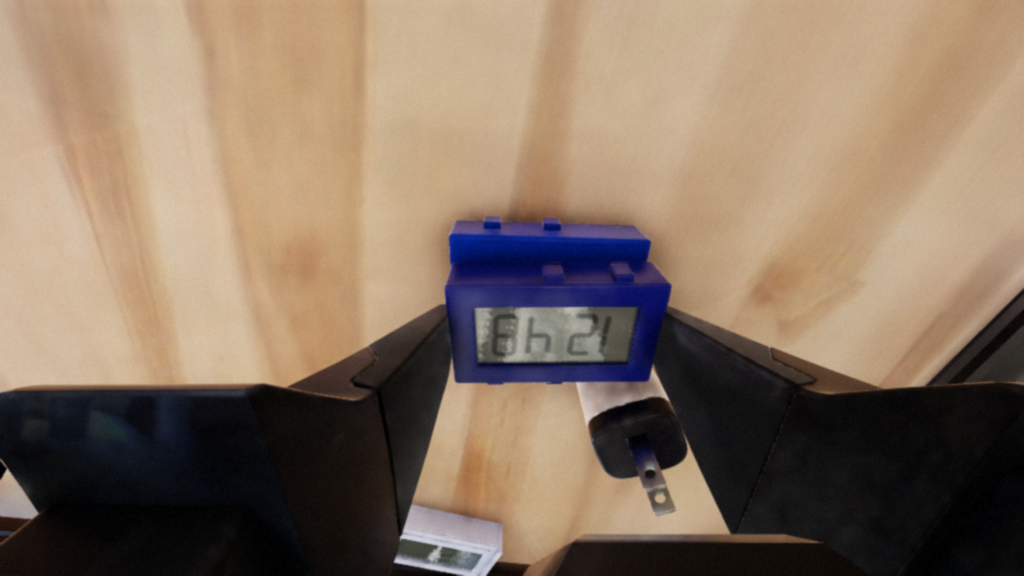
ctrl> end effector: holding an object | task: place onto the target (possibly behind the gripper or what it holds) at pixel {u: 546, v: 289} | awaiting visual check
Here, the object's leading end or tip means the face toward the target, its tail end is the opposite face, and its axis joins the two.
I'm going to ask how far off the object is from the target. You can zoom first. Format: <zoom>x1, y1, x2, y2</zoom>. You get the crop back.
<zoom>380, 30, 820, 470</zoom>
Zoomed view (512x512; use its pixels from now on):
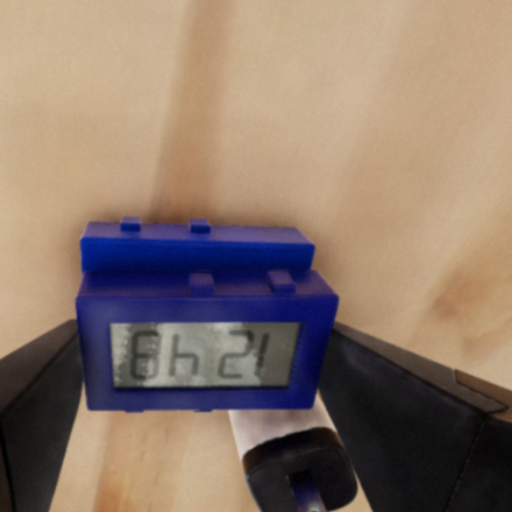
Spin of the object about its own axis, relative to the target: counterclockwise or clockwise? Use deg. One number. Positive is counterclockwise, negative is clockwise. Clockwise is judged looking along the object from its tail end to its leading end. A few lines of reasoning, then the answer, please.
Across its leading end, its midline runs from (88, 326) to (305, 324)
Matched to the target, that would run from (88, 322) to (305, 328)
So it's rolled about 2° counterclockwise
Final answer: 2
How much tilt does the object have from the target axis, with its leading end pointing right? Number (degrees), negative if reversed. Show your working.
Leading end at (197, 325)
10 mm back along its center line: (201, 347)
If it were straight, that would be at (201, 346)
The difference has a component of 0.3 px left
At about 4.07 px/mm, that's 0.3 / 4.07 = 0.1 mm
Its tail end leans asin(0.1 / 10) = 1° that way, so its leading end points right
Final answer: 1
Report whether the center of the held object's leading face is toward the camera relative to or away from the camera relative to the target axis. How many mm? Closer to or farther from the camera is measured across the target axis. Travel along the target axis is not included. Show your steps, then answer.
Leading end at (197, 325), target at (193, 302)
Gap along the axis ≈ 0.9 mm
Pushed straight on, it lands at (197, 323)
Its miss has a component of 21.7 px away from the camera
Scale that way ≈ 3.24 px/mm
Offset = 21.7 / 3.24 = 6.7 mm
Final answer: 6.7 mm away
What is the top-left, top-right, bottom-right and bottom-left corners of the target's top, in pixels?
(77, 237), (319, 244), (292, 357), (84, 353)
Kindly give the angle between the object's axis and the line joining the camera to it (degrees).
33
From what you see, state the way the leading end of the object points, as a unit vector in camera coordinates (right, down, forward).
[-0.01, -0.48, 0.88]
